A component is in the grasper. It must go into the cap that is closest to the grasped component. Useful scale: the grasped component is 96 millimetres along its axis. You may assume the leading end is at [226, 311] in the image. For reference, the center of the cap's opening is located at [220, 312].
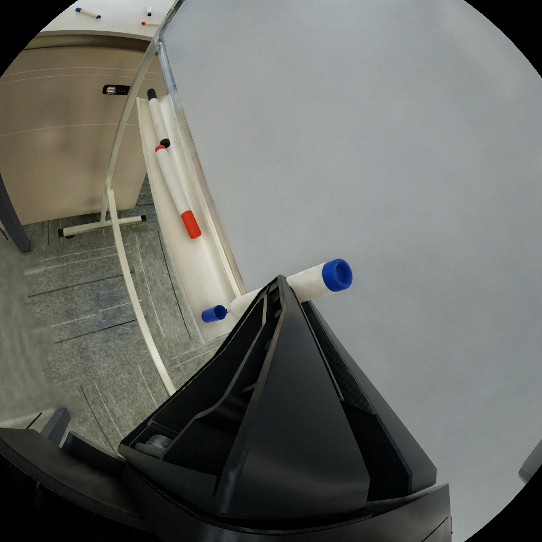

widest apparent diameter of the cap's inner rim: 13 px
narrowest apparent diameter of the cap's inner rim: 11 px
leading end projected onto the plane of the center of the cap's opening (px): [218, 313]
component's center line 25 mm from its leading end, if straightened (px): [248, 304]
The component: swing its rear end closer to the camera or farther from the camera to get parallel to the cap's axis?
farther
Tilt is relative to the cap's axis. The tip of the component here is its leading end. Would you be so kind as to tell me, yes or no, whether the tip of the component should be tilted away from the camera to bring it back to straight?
No
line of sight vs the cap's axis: 29°
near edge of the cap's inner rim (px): [214, 313]
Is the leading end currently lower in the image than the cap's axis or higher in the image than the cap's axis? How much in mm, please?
0.7 mm lower
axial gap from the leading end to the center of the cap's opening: 11.9 mm
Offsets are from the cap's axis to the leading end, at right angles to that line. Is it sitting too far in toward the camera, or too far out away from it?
Too far in toward the camera
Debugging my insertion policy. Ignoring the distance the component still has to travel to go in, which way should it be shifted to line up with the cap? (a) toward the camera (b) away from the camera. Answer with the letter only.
b
